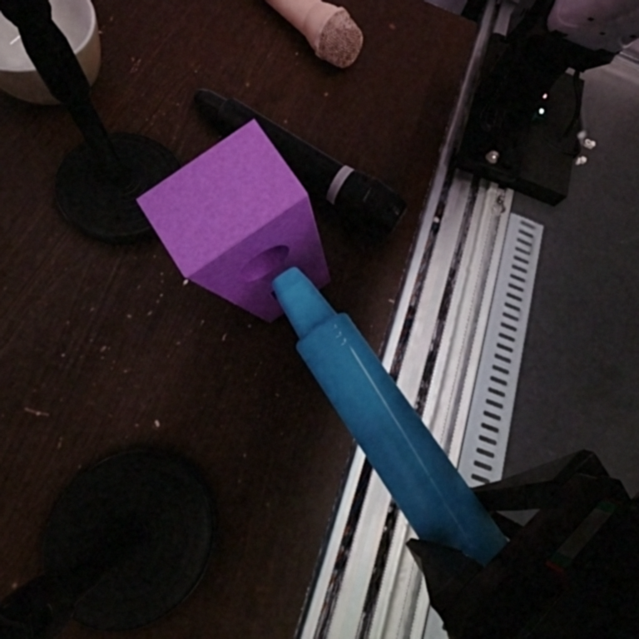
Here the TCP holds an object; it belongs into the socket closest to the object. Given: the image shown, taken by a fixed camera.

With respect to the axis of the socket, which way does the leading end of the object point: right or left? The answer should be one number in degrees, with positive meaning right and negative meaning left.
0
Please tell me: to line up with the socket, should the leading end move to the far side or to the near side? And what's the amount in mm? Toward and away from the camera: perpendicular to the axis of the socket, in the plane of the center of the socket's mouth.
far side, 3.3 mm
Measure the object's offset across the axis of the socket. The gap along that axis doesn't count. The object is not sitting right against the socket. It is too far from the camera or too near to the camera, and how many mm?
Too near to the camera, by 3.3 mm.
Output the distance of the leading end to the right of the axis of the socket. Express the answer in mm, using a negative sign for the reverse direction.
5.4
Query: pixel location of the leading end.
(284, 276)
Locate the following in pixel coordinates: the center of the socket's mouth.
(264, 264)
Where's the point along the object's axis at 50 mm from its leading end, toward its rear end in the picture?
(336, 352)
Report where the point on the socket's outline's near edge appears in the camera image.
(257, 254)
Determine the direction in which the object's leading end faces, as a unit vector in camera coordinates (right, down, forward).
[-0.55, -0.81, 0.18]
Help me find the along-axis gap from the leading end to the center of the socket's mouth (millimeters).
13.0 mm
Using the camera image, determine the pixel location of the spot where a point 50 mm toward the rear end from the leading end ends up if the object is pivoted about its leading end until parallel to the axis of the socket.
(336, 353)
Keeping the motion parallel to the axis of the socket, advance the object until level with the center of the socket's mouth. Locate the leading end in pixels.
(271, 256)
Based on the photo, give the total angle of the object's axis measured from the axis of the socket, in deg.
1 degree
